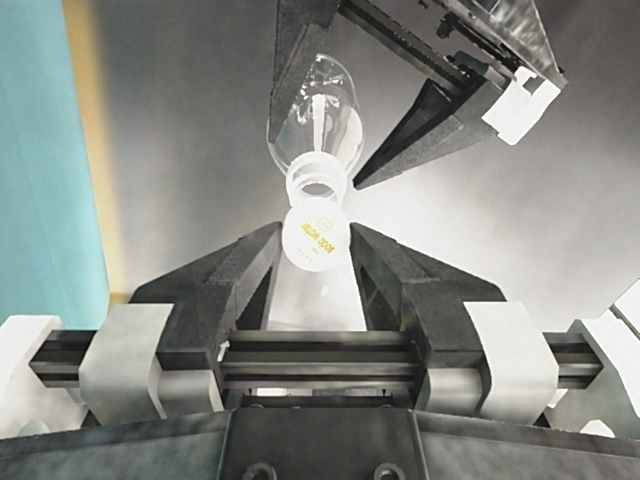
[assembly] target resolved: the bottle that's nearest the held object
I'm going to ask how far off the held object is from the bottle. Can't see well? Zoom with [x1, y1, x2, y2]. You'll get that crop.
[240, 140, 370, 270]
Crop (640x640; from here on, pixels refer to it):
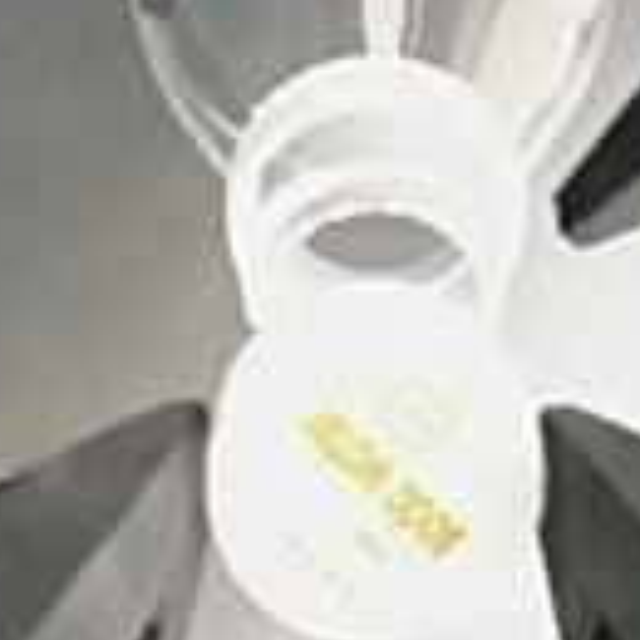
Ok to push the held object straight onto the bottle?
Not yet. Tilt the held object's tail end 22° further from the camera, pivoting on its leading end. Shift the held object 8 mm nearer to the camera. Then guide it straight on.
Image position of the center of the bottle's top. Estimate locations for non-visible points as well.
(375, 307)
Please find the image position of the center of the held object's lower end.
(373, 438)
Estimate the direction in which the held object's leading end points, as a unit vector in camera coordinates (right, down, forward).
[-0.02, -0.27, 0.96]
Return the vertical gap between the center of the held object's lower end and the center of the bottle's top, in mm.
11 mm
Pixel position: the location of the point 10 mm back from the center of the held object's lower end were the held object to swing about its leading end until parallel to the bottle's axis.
(373, 502)
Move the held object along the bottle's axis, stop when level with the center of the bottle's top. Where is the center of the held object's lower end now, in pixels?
(372, 374)
